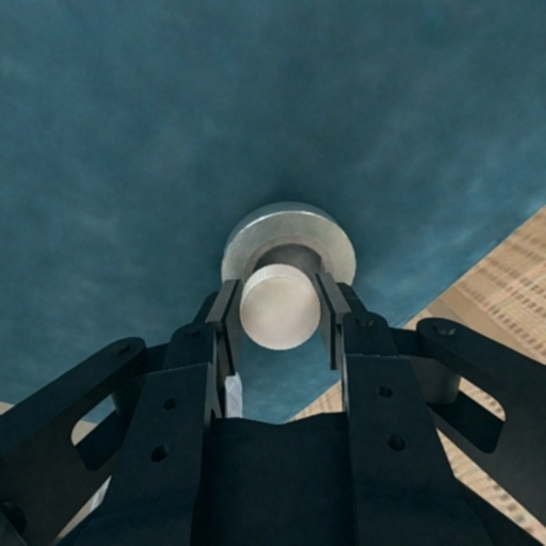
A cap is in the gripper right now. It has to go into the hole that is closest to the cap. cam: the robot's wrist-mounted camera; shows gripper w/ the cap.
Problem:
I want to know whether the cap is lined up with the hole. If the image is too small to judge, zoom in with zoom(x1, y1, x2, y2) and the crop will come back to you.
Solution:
zoom(170, 220, 340, 390)
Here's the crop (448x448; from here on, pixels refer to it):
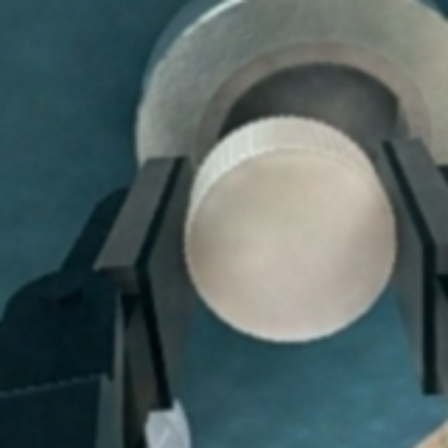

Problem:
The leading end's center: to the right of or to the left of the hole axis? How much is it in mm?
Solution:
left, 6.9 mm

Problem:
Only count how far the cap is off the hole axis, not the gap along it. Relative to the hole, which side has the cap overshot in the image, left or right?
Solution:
Left

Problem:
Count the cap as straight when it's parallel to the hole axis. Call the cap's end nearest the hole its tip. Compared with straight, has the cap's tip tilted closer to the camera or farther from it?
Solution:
Farther from the camera.

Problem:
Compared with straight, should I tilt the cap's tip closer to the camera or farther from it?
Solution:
Closer to the camera.
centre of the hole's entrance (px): (314, 150)
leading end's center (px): (285, 208)
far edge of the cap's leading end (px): (302, 294)
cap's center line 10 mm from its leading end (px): (288, 230)
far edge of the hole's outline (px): (326, 224)
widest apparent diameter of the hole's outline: 195 px
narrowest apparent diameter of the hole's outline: 162 px
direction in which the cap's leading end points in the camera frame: [-0.03, -0.24, 0.97]
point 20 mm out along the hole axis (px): (329, 217)
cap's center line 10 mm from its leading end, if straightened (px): (291, 246)
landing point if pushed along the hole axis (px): (279, 164)
